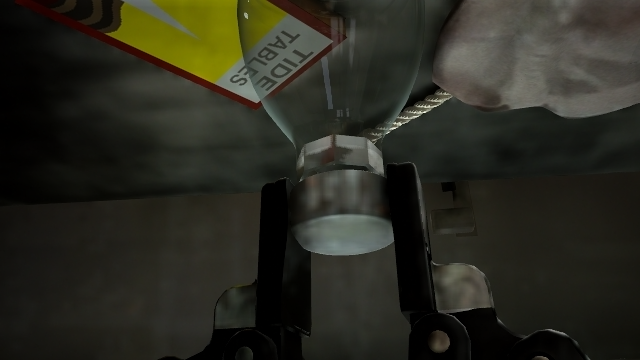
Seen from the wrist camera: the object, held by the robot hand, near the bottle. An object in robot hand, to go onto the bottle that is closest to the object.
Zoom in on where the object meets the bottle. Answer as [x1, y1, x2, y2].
[270, 130, 430, 290]
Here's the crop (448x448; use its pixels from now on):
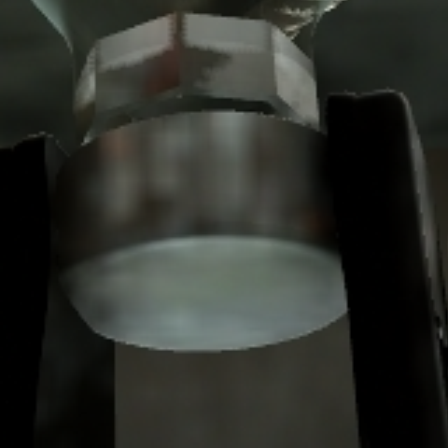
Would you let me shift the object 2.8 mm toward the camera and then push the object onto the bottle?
Not yet. That move goes the wrong way. Shift the object 2.8 mm away from the camera. Then push it straight on.
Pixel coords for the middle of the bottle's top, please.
(196, 146)
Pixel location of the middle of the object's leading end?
(205, 186)
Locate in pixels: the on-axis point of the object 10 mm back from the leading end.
(210, 280)
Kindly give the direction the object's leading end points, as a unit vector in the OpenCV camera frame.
[-0.02, -0.87, 0.49]
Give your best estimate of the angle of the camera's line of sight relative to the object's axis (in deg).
63 deg
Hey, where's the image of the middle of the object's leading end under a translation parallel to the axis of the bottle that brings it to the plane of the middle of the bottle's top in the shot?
(203, 133)
